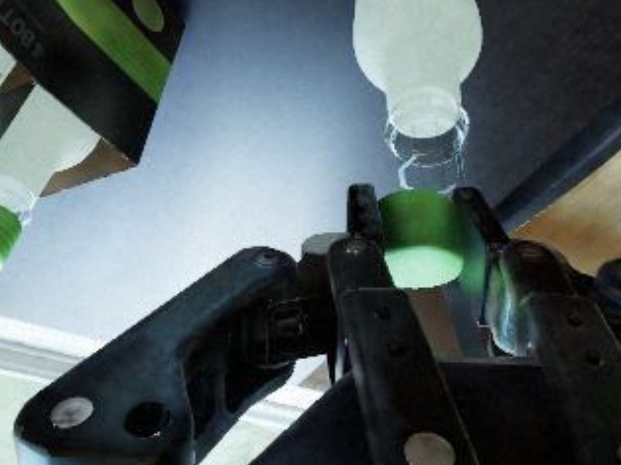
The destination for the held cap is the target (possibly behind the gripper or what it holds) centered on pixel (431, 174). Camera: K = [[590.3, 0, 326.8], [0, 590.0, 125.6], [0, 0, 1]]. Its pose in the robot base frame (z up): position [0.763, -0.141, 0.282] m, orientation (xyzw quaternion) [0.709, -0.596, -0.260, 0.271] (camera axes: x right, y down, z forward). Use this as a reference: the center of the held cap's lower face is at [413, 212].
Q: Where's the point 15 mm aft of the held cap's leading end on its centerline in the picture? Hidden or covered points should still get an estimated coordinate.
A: [417, 260]
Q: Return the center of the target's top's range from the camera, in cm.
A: 18.1 cm
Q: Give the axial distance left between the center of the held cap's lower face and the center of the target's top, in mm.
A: 13.9 mm
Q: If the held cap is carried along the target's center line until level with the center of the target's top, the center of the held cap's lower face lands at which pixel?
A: [410, 175]
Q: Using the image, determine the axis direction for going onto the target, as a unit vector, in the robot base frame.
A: [0.00, 0.00, -1.00]
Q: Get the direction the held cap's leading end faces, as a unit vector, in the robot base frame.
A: [0.10, 0.04, -0.99]
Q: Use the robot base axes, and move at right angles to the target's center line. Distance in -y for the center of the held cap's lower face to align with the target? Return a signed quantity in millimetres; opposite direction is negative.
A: 5.9
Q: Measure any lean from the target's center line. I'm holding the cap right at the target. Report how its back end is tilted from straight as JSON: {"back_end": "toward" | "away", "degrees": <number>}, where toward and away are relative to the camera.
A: {"back_end": "away", "degrees": 6.3}
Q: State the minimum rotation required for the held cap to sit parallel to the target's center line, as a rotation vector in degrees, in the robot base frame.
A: [-2, 6, 0]
